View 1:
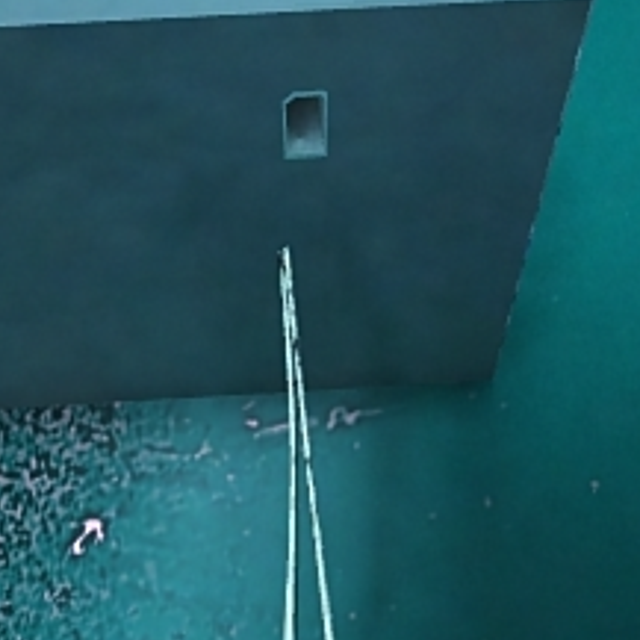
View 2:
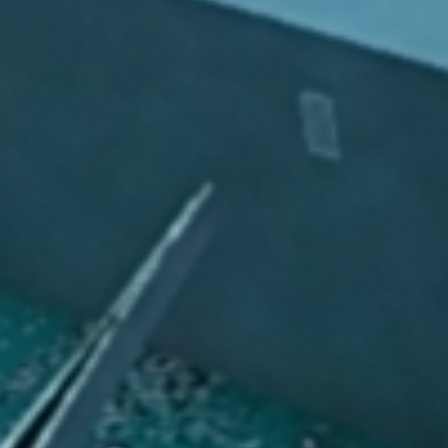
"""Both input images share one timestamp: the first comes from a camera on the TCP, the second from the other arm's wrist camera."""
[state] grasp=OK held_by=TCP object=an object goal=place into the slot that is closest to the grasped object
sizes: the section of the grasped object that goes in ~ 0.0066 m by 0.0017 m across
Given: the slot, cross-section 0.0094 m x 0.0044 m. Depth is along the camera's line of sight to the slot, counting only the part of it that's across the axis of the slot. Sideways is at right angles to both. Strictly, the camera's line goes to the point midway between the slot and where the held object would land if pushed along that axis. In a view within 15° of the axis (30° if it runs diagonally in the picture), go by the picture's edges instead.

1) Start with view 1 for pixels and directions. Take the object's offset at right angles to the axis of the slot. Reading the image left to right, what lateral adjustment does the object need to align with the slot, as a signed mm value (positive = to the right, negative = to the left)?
+3.4 mm

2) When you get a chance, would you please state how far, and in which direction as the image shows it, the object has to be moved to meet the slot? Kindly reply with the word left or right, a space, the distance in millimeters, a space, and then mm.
right 3.4 mm

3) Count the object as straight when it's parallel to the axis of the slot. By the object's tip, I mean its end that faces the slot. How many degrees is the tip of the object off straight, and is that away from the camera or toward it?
16°, toward the camera

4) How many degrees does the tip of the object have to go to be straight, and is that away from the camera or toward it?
16°, away from the camera

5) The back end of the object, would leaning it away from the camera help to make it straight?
No
